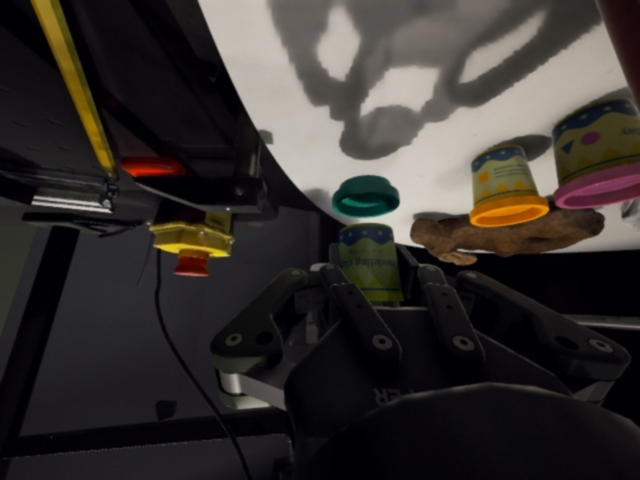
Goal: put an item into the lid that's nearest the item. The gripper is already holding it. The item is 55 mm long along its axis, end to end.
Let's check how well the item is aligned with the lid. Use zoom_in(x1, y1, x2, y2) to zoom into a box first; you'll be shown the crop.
zoom_in(260, 170, 460, 370)
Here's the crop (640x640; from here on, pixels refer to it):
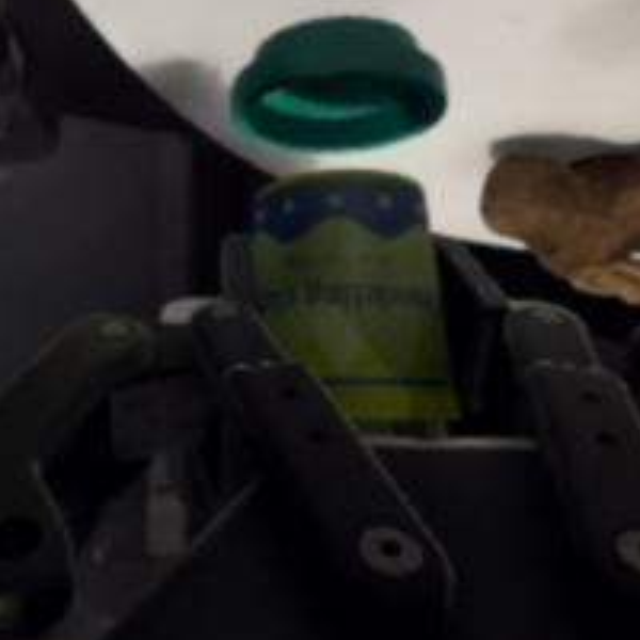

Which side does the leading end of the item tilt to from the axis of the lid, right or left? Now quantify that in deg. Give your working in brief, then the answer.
Leading end at x=338, y=193
30 mm back along its center line: x=343, y=326
If it were straight, that would be at x=341, y=326
The difference has a component of 1.5 px right
At about 4.74 px/mm, that's 1.5 / 4.74 = 0.3 mm
Its tail end leans asin(0.3 / 30) = 1° that way, so its leading end points left
=> Left, 1°

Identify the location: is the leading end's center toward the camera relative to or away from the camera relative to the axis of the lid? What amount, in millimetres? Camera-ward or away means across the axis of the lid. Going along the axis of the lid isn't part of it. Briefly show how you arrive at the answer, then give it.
Leading end at x=338, y=193, lid at x=336, y=118
Gap along the axis ≈ 20.7 mm
Pushed straight in, it lands at x=335, y=108
Its miss has a component of 9.8 px toward the camera
Scale that way ≈ 1.66 px/mm
Offset = 9.8 / 1.66 = 5.9 mm
=> Toward, 5.9 mm

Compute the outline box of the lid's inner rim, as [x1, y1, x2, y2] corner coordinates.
[246, 78, 429, 149]

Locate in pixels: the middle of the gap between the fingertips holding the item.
x=334, y=271

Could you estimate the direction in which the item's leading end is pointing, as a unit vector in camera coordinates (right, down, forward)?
[0.01, -0.97, 0.25]
